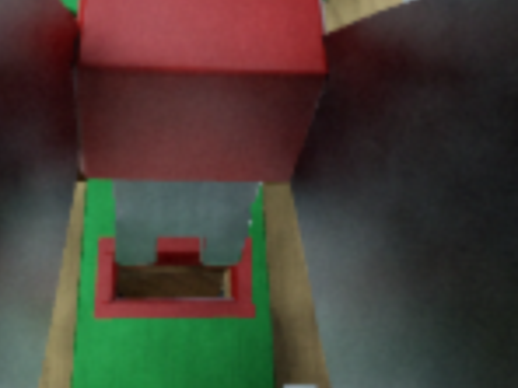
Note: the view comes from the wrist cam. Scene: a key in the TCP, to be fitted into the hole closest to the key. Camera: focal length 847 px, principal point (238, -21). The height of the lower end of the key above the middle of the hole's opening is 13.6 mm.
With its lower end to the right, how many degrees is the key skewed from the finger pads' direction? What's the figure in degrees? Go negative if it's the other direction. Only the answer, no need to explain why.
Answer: 0
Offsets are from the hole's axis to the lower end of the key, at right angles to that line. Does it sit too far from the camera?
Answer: No.
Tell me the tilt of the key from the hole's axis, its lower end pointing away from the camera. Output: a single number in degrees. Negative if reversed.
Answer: 0
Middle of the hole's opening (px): (174, 276)
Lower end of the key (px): (176, 256)
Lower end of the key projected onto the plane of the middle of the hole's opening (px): (171, 292)
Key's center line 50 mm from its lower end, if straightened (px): (207, 41)
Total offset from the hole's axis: 2.4 mm
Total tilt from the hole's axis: 1°
